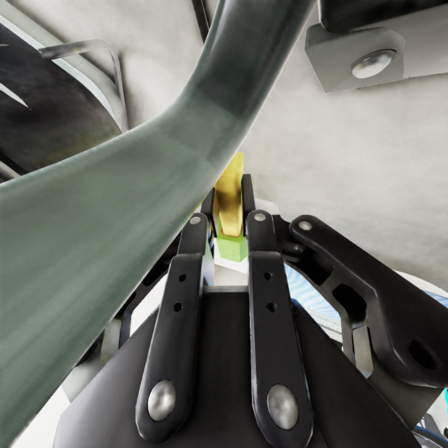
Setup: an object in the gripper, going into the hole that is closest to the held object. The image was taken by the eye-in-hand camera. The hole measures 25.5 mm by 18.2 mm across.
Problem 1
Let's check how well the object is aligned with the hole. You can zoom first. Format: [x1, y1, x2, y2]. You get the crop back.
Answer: [170, 160, 290, 280]
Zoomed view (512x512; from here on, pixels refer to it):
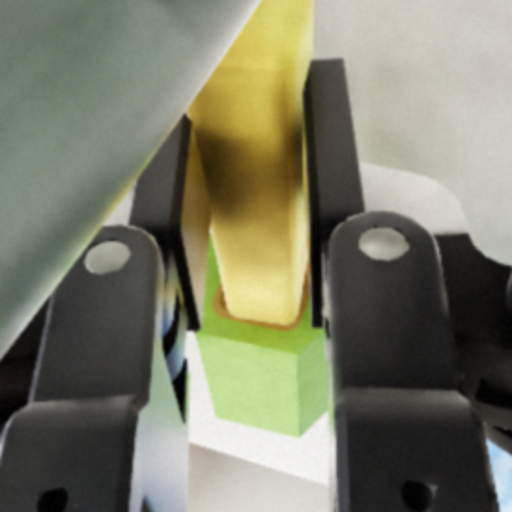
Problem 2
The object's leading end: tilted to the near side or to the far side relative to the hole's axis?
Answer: far side
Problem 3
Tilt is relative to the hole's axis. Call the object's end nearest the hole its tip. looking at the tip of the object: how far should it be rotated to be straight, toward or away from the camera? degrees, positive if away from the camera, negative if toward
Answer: -7°
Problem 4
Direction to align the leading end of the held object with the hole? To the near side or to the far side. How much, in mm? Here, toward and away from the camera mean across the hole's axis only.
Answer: 3 mm to the far side
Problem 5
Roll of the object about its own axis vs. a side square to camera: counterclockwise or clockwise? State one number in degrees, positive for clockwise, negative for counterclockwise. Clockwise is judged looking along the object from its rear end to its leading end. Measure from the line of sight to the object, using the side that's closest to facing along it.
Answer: 14
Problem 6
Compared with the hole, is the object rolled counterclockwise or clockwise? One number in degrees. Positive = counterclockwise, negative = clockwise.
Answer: 5
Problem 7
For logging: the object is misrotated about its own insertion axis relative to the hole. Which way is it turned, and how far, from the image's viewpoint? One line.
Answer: counterclockwise 5 degrees
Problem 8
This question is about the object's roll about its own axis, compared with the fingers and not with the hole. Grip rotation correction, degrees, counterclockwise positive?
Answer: +11°
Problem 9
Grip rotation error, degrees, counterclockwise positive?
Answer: -11°
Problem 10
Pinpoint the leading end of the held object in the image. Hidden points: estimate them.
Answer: (269,281)
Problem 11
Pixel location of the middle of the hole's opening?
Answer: (268,273)
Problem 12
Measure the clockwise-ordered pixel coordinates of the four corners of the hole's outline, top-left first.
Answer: (246,227), (319,239), (293,325), (215,309)
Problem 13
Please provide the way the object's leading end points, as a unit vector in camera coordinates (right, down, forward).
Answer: [0.09, 0.51, 0.86]
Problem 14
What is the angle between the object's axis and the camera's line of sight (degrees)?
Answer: 30
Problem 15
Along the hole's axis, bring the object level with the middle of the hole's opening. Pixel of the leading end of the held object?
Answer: (269,284)
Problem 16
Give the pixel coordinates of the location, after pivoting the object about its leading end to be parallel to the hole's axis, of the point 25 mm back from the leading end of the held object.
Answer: (263,205)
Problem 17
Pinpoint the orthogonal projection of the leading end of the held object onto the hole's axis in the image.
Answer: (268,270)
